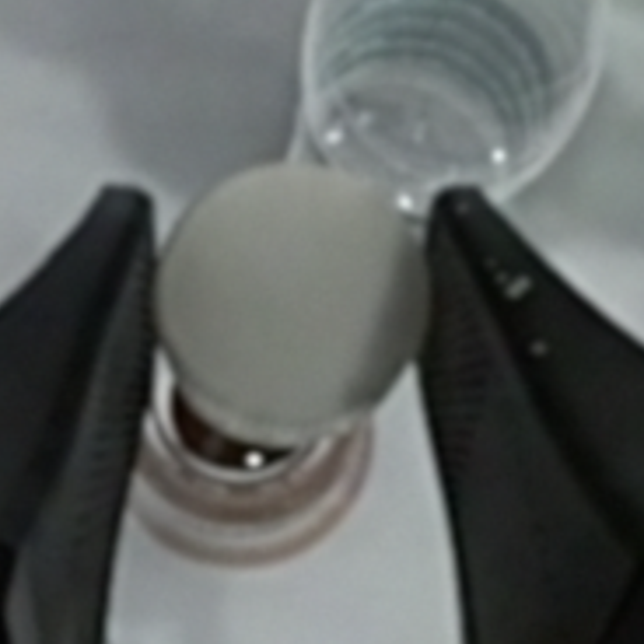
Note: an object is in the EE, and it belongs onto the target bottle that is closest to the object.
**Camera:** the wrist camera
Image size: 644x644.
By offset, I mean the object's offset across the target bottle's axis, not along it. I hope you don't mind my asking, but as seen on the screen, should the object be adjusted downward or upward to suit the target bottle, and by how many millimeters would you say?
Downward, 8.4 mm

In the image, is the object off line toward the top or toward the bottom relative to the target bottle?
Toward the top

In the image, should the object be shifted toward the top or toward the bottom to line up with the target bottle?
Toward the bottom

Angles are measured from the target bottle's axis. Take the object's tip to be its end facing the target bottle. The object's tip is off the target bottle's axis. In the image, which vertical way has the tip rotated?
Down

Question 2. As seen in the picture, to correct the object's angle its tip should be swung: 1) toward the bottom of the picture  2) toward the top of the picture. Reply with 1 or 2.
2

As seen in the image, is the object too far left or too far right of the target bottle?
Too far right

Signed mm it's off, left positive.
-5.7 mm
